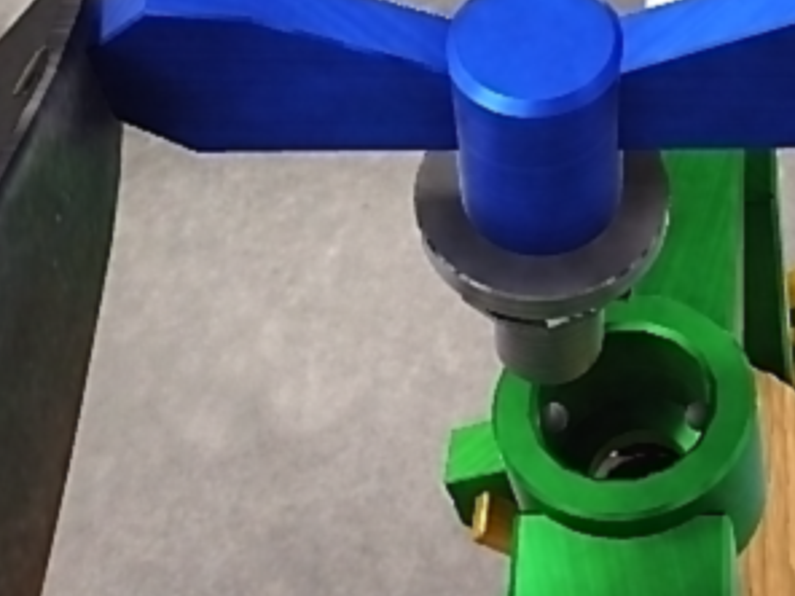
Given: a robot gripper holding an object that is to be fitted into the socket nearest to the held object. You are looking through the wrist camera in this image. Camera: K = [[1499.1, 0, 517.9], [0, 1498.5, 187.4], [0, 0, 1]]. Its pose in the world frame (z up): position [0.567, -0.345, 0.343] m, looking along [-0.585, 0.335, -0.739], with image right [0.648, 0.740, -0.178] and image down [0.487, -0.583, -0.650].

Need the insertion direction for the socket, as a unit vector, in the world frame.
[0.00, 0.00, -1.00]
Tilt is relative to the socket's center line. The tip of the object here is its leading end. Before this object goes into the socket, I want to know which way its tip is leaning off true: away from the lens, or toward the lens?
Away from the lens
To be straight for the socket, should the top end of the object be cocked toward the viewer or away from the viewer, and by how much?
Away from the viewer, 9°
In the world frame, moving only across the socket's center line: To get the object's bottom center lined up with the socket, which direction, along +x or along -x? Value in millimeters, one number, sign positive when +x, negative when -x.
+6.7
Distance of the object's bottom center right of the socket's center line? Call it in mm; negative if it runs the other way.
-6.3
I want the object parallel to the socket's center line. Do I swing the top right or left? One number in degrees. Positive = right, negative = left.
-7
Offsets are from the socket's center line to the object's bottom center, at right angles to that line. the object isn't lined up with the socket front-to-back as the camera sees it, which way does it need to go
forward, toward the camera
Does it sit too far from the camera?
Yes.
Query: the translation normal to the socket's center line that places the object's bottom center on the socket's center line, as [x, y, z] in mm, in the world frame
[6.7, 3.3, 0.0]
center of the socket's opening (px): (621, 398)
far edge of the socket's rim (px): (601, 328)
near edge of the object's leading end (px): (559, 390)
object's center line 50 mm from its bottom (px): (535, 55)
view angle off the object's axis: 28°
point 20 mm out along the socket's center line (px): (596, 292)
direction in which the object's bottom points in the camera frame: [0.04, 0.56, 0.83]
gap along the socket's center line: 8.2 mm
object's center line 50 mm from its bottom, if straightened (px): (453, 7)
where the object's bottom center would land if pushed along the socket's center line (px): (560, 383)
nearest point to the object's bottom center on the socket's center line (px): (611, 357)
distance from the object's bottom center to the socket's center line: 7.5 mm
